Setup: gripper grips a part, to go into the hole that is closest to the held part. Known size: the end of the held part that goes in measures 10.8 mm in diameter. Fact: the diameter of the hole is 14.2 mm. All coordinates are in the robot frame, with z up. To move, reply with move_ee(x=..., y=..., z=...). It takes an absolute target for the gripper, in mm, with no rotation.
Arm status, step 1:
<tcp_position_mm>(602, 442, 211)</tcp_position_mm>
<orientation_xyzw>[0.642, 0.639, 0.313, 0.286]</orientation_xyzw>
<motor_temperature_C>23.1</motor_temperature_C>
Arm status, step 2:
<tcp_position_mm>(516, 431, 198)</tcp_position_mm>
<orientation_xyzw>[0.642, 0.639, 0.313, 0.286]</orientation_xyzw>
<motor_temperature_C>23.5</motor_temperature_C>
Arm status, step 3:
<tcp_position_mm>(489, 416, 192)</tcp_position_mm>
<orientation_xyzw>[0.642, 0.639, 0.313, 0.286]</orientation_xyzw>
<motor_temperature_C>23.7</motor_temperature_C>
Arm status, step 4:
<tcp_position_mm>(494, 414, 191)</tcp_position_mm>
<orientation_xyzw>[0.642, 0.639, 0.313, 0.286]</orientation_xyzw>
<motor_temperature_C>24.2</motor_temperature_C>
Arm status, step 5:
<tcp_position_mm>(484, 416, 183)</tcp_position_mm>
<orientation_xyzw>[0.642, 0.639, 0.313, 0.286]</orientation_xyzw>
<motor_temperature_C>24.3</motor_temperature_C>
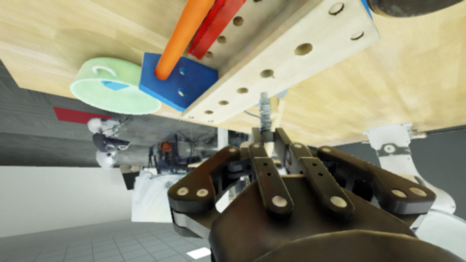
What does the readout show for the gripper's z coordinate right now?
183
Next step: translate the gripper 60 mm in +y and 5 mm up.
move_ee(x=484, y=476, z=188)
